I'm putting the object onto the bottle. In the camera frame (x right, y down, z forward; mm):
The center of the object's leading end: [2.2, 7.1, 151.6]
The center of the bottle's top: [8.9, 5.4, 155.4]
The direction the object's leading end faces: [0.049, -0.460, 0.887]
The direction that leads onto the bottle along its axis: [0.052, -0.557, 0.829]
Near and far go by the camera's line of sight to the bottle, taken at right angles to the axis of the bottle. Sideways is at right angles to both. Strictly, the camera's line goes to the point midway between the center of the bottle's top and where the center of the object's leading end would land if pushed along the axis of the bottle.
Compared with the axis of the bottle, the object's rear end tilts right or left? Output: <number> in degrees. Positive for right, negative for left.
0.1
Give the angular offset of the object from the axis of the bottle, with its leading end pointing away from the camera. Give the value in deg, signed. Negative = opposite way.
6.5
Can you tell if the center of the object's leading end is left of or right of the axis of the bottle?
Left
